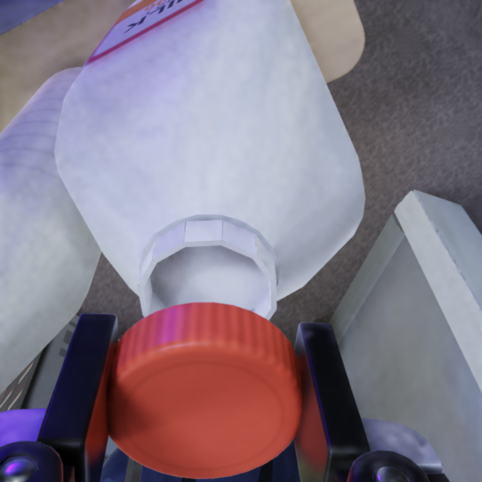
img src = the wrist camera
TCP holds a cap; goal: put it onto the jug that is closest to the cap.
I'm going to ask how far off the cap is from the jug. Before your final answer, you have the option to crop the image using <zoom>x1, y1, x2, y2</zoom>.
<zoom>50, 182, 350, 482</zoom>
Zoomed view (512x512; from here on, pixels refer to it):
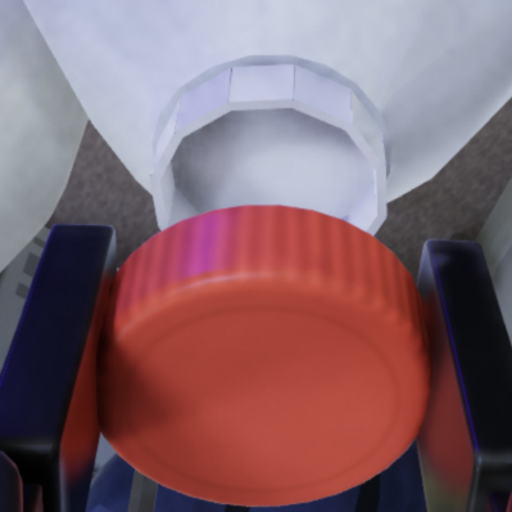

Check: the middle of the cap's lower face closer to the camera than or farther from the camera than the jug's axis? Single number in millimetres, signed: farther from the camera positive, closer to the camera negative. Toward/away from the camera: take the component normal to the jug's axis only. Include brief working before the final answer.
Leading end at [264, 322], jug at [269, 198]
Gap along the axis ≈ 22.3 mm
Pushed straight on, it lands at [269, 208]
Its miss has a component of 10.4 px farther from the camera
Scale that way ≈ 5.44 px/mm
Offset = 10.4 / 5.44 = 1.9 mm
Final answer: +1.9

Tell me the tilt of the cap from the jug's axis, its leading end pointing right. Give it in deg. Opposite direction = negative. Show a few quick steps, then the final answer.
Leading end at [264, 322]
10 mm back along its center line: [262, 385]
If it were straight, that would be at [261, 385]
The difference has a component of 1.4 px right
At about 8.58 px/mm, that's 1.4 / 8.58 = 0.2 mm
Its rear end leans asin(0.2 / 10) = 1° that way, so its leading end points left
Final answer: -1

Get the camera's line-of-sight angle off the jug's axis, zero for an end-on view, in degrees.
39°

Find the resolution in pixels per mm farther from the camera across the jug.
5.5

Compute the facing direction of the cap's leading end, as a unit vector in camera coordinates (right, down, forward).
[-0.03, -0.55, 0.84]

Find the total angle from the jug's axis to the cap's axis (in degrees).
1°
